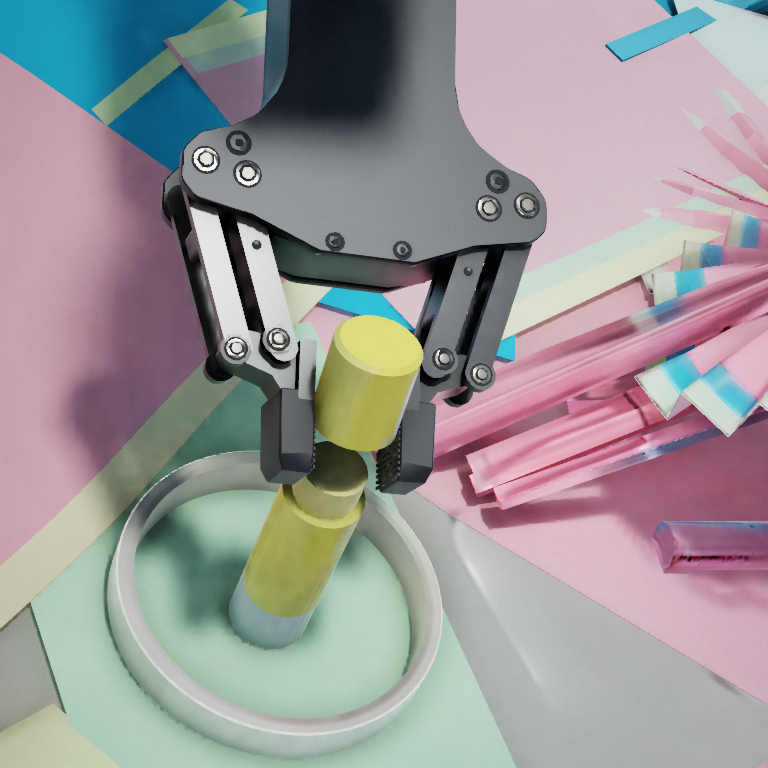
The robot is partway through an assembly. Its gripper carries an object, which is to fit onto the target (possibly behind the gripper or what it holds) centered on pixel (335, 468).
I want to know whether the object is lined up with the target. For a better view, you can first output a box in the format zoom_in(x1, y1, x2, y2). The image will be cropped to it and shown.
zoom_in(190, 270, 470, 550)
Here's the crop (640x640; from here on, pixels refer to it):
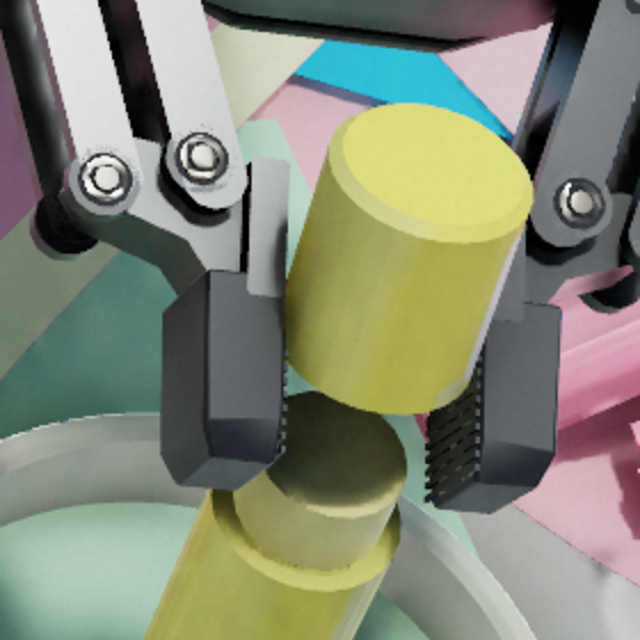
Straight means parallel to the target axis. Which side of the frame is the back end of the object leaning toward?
Left
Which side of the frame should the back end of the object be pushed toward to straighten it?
Right
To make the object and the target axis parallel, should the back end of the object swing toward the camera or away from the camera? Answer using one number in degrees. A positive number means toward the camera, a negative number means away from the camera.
8
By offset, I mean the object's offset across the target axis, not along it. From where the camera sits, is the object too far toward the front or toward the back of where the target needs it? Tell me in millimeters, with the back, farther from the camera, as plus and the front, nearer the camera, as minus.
+2.1 mm
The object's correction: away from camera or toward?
Toward the camera.
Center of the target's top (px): (332, 453)
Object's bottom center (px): (374, 344)
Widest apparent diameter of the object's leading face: 204 px
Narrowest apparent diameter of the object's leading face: 129 px
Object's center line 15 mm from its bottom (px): (411, 232)
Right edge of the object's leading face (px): (470, 381)
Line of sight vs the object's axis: 51°
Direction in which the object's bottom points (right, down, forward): [-0.25, 0.75, 0.62]
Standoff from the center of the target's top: 15.7 mm
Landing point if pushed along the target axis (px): (331, 436)
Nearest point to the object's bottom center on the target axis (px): (375, 361)
